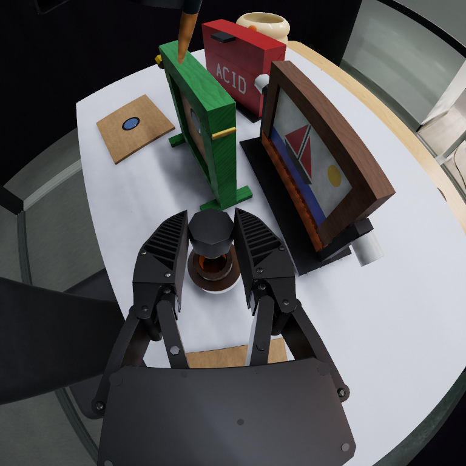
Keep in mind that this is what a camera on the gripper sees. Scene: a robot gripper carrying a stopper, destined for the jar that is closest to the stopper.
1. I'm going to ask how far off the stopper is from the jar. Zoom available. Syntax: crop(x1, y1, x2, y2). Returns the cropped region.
crop(180, 210, 280, 310)
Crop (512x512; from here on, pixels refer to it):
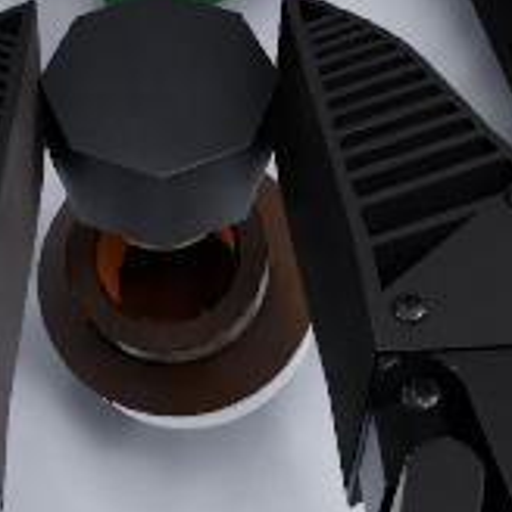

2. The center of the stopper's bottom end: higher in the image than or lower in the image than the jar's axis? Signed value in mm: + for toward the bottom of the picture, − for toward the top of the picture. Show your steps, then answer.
Lower end at (162, 196), jar at (164, 252)
Gap along the axis ≈ 19.8 mm
Pushed straight in, it lands at (175, 228)
Its miss has a component of 23.4 px toward the top of the picture
Scale that way ≈ 5.77 px/mm
Offset = 23.4 / 5.77 = 4.1 mm
Final answer: -4.1

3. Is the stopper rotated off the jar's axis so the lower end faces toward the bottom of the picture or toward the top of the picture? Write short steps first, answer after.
Lower end at (162, 196)
20 mm back along its center line: (160, 117)
If it were straight, that would be at (147, 156)
The difference has a component of 40.7 px toward the top of the picture
At about 6.89 px/mm, that's 40.7 / 6.89 = 5.9 mm
Its top leans asin(5.9 / 20) = 17° that way, so its lower end points toward the bottom of the picture
Final answer: down

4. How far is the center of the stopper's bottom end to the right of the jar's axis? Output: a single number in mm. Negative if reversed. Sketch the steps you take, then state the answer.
Lower end at (162, 196), jar at (164, 252)
Gap along the axis ≈ 19.8 mm
Pushed straight in, it lands at (175, 228)
Its miss has a component of 9.8 px to the right
Scale that way ≈ 5.95 px/mm
Offset = 9.8 / 5.95 = 1.6 mm
Final answer: 1.6

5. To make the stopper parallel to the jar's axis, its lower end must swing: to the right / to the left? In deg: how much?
right, 4°

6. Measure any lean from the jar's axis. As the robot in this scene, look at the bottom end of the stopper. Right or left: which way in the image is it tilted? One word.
left

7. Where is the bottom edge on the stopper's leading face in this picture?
(160, 253)

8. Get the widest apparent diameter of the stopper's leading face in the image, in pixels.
132 px

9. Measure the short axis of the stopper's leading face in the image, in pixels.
110 px

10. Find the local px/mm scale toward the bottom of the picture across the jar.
5.8
